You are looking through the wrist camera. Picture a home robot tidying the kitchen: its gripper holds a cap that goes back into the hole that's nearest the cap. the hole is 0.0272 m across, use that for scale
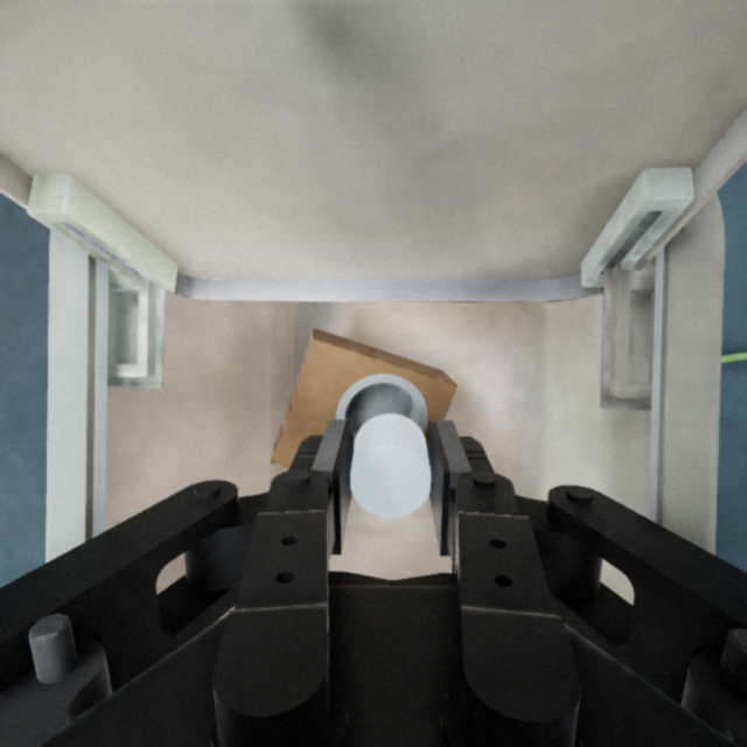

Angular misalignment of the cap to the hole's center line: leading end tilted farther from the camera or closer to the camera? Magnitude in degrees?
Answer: 0°
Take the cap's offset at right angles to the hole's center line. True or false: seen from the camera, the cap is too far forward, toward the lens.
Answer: False
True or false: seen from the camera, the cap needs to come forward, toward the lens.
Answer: True
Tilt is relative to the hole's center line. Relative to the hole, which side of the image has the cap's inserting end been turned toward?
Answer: Right
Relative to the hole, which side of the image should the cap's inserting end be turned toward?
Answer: Left
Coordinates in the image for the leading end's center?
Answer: (390, 447)
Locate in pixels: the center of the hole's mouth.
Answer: (382, 418)
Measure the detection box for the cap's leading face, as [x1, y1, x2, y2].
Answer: [354, 413, 426, 479]
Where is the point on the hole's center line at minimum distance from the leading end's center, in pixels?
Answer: (390, 440)
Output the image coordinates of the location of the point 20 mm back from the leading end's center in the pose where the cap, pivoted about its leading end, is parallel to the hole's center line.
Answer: (399, 472)
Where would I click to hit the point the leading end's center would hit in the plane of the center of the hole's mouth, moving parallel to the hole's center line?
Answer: (381, 424)
